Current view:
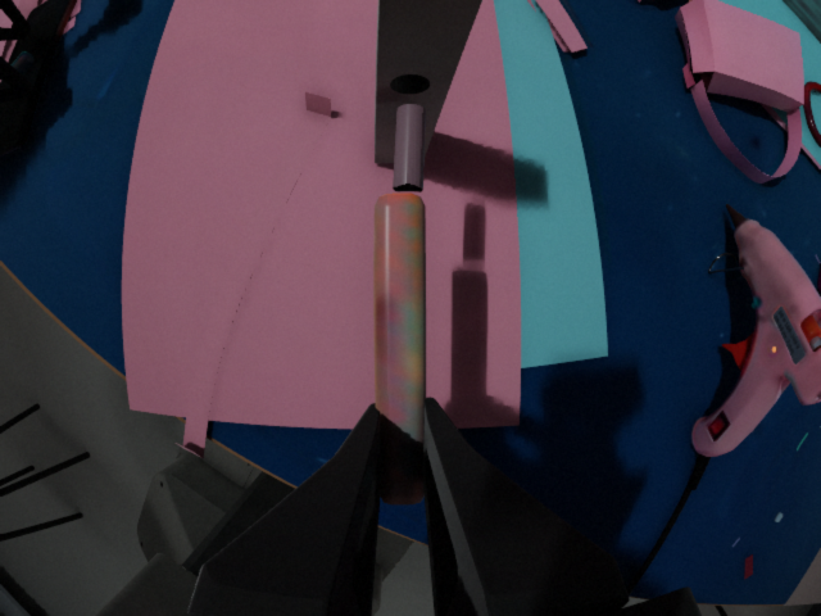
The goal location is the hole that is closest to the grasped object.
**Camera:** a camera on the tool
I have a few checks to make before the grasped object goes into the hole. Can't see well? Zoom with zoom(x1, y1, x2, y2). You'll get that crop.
zoom(330, 20, 520, 210)
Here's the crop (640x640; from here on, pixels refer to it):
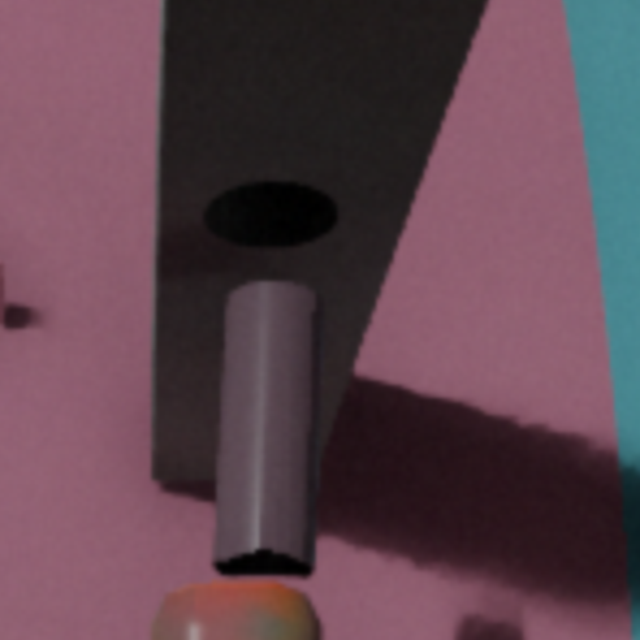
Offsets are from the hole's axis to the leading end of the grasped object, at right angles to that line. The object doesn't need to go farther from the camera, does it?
No, it doesn't.
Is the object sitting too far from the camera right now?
Yes
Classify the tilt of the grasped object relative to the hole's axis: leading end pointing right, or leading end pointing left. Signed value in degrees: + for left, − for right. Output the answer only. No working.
-2
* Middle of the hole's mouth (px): (271, 216)
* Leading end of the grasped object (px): (275, 301)
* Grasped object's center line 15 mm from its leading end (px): (274, 450)
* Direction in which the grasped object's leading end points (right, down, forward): [0.00, -1.00, -0.03]
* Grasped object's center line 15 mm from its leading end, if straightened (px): (279, 448)
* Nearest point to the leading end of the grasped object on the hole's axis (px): (273, 287)
